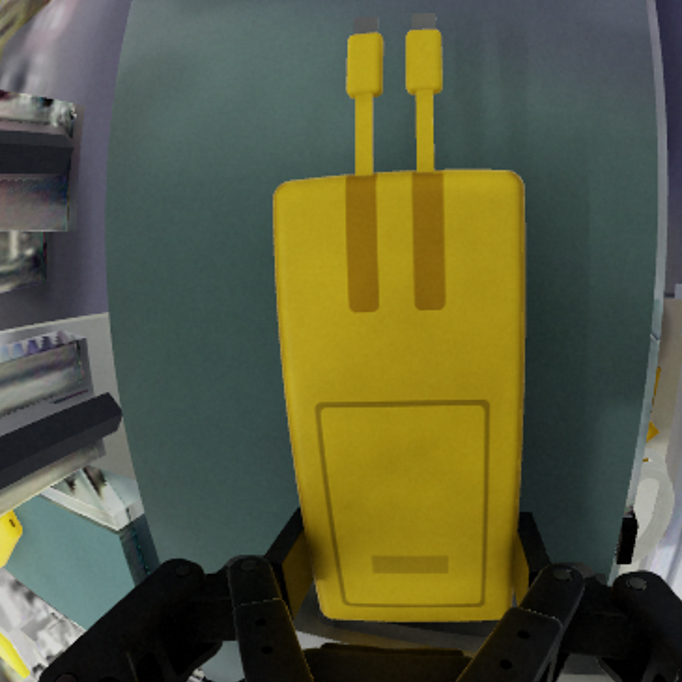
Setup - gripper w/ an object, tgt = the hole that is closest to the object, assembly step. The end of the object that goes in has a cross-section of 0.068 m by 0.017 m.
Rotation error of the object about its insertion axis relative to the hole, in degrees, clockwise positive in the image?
-12
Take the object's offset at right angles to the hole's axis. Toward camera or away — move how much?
4 mm toward the camera.
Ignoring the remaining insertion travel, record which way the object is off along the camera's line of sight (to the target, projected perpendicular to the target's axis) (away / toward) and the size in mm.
Away, 4 mm
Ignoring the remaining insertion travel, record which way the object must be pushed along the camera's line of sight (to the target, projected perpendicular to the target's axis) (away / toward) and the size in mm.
Toward, 4 mm
